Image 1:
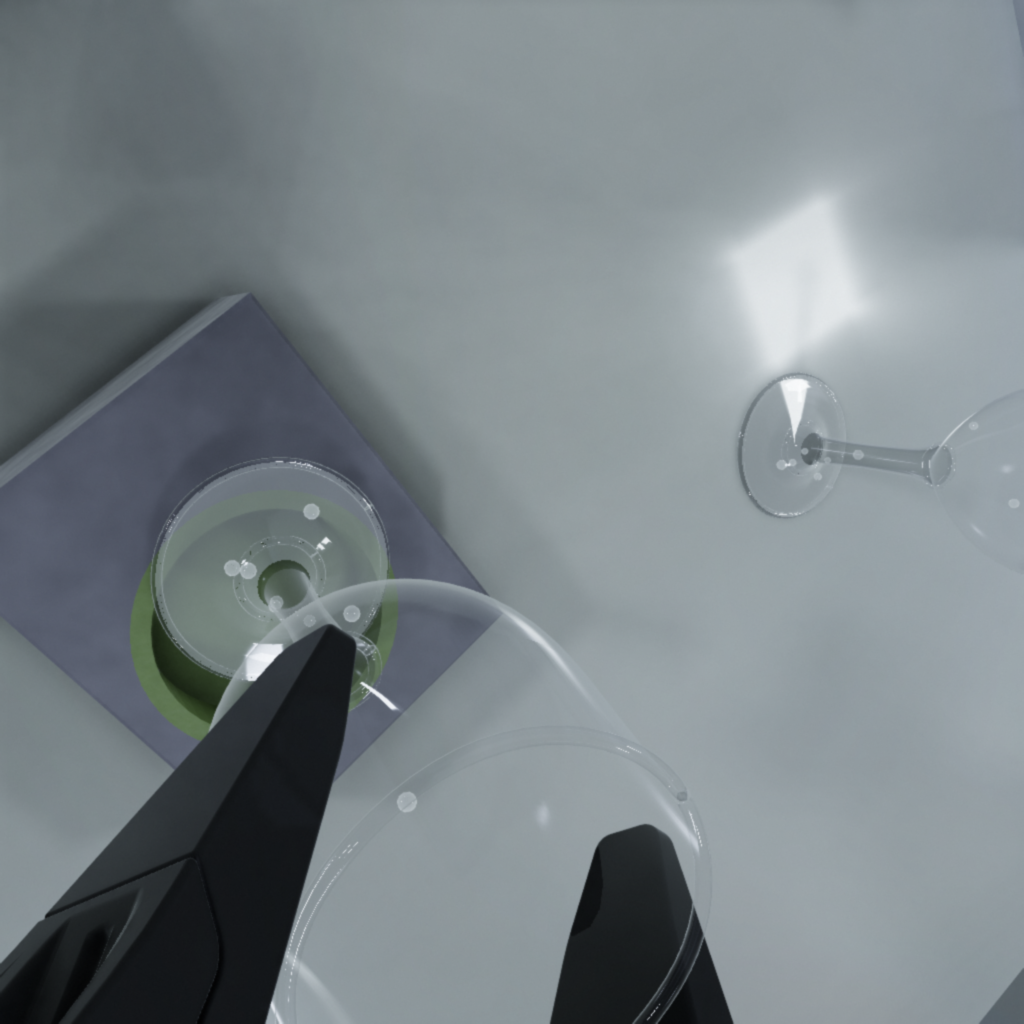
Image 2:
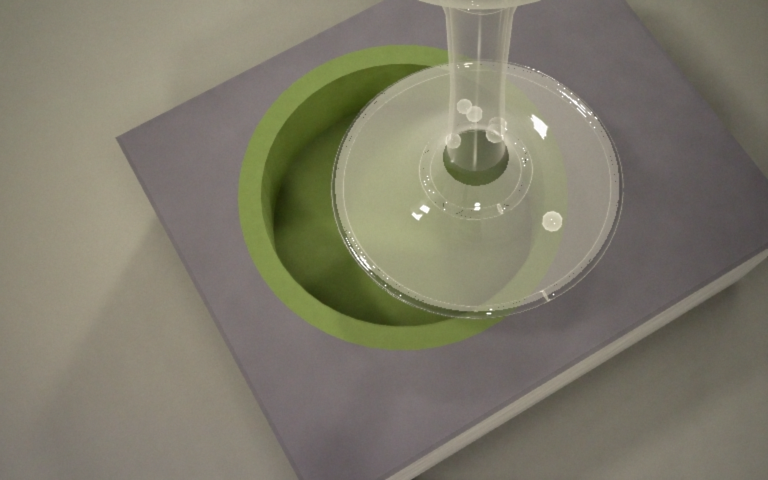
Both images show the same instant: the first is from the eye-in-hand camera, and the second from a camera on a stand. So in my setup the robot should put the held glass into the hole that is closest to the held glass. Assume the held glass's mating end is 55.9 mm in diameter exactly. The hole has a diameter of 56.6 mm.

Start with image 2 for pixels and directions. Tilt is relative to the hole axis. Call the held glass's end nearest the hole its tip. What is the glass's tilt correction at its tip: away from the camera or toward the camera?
The tip needs 4.0° away from the camera.

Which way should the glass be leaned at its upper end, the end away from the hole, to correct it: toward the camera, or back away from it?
Toward the camera

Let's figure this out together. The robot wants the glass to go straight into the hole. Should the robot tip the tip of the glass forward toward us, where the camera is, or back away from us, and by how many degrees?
Back away from us, 4.0 degrees.

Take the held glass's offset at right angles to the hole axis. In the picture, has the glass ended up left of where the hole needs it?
No

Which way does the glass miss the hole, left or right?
right

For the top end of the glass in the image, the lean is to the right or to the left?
left

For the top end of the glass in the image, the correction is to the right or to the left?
right

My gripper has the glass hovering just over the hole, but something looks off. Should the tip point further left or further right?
Further left.
